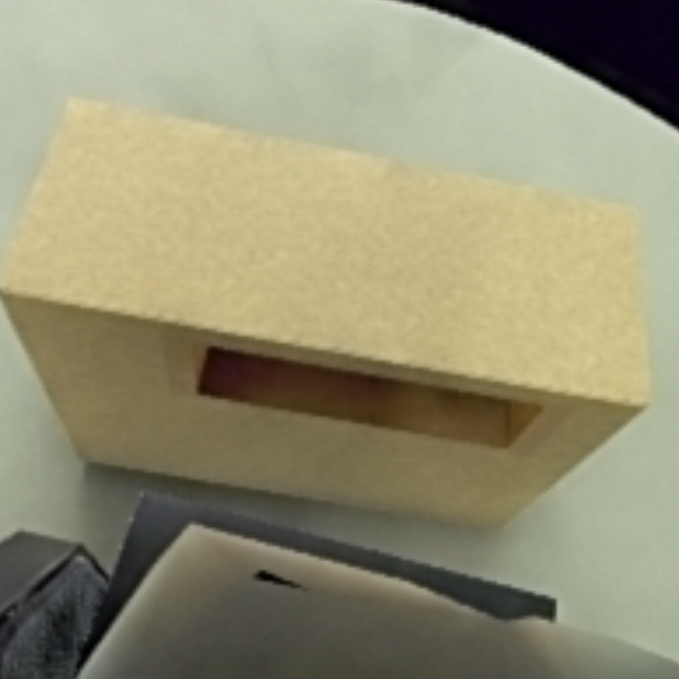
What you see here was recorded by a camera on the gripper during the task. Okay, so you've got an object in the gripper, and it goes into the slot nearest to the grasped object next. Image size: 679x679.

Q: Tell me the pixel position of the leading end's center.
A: (340, 564)
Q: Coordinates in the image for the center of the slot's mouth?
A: (362, 400)
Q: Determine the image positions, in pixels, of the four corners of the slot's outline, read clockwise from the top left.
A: (192, 342), (546, 405), (507, 449), (195, 394)
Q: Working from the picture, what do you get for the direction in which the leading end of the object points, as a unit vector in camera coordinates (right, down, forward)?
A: [0.20, -0.82, 0.54]
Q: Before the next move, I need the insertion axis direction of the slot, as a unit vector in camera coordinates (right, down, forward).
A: [0.13, -0.87, 0.47]
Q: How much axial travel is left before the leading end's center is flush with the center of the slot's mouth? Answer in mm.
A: 29.9 mm
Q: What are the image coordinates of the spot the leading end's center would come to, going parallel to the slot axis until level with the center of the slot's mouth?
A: (365, 374)
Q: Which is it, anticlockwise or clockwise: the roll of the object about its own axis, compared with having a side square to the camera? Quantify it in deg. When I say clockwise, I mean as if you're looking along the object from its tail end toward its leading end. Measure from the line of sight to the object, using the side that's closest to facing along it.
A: 7 deg clockwise
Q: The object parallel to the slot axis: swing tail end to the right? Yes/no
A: yes
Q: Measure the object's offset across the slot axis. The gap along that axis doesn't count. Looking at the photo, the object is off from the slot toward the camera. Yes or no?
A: Yes
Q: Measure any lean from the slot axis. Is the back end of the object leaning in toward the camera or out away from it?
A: toward
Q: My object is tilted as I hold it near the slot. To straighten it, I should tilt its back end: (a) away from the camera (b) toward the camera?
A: a
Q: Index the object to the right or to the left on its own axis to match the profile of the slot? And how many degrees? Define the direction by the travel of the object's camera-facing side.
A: 2 deg left
